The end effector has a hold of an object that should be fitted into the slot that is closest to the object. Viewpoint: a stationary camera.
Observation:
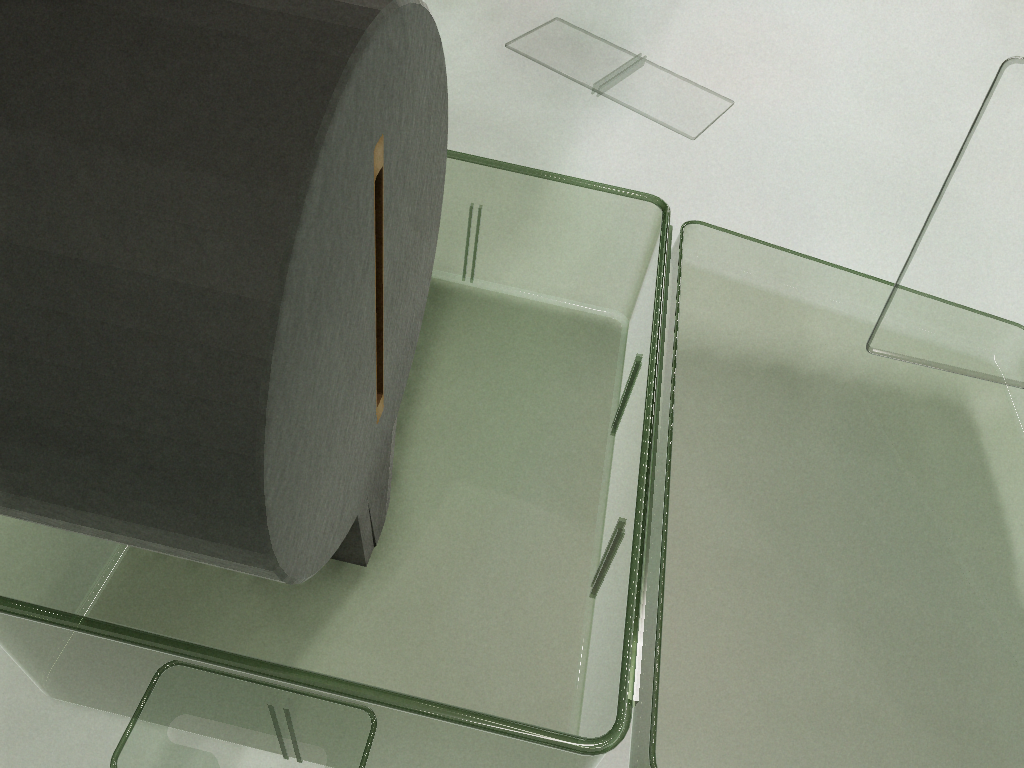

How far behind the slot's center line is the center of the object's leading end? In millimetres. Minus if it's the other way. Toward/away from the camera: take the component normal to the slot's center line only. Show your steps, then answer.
Leading end at x=923, y=226, slot at x=379, y=303
Gap along the axis ≈ 80.5 mm
Pushed straight in, it lands at x=398, y=112
Its miss has a component of 16.0 px toward the viewer
Scale that way ≈ 1.46 px/mm
Offset = 16.0 / 1.46 = 11.0 mm
Final answer: -11.0
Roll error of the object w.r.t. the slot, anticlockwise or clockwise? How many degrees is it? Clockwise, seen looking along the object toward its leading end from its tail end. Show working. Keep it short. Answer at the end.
Across its leading end, its midline runs from x=863, y=350 to x=1006, y=56
Matched to the slot, that would run from x=863, y=348 to x=1006, y=57
So it's rolled about 1° clockwise
Final answer: 1 deg clockwise
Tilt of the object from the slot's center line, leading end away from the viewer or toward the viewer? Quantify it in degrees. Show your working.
If it were straight, the object would be seen about 113° from end-on
It's seen about 102° from end-on
Its tail end leans 113 - 102 = 11° toward the viewer, so its leading end points away from the viewer
Final answer: 11 deg away
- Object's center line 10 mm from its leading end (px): x=996, y=240
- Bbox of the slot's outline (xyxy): [374, 166, 382, 408]
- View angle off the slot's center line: 77 deg
